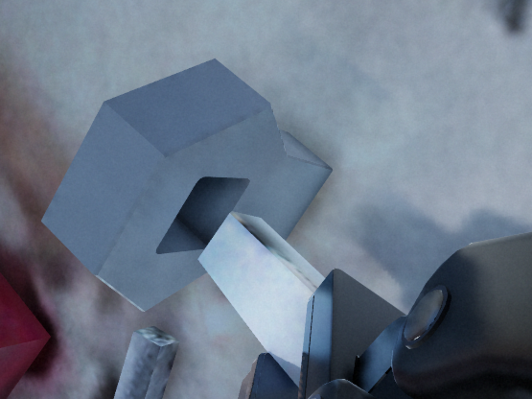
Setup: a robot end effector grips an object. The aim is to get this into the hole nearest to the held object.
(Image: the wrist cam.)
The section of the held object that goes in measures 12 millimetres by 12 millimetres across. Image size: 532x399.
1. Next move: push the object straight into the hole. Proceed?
No. Swing the object's back end 5 degrees up in the image and 3 degrees away from the camera, pivoting on its leading end. Twist it 6 degrees counterclockwise, as seen from its back end. Then slide it straight in.
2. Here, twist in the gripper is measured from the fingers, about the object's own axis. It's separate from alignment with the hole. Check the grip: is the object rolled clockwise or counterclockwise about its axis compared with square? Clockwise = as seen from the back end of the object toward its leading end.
Clockwise
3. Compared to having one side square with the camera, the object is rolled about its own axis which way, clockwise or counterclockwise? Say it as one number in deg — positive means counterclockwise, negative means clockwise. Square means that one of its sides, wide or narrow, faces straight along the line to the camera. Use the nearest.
20
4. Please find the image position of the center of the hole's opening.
(204, 215)
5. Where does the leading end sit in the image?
(228, 236)
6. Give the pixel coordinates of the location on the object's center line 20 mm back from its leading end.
(299, 315)
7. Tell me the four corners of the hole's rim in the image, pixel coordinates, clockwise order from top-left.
(200, 176), (252, 178), (208, 248), (152, 254)
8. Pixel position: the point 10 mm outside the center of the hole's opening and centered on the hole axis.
(242, 249)
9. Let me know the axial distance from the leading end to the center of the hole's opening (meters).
0.0065 m
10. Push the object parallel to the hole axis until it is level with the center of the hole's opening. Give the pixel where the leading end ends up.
(204, 214)
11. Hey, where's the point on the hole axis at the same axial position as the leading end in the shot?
(228, 237)
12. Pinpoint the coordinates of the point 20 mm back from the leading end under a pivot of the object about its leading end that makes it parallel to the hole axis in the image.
(308, 309)
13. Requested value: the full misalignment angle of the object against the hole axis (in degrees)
6 degrees
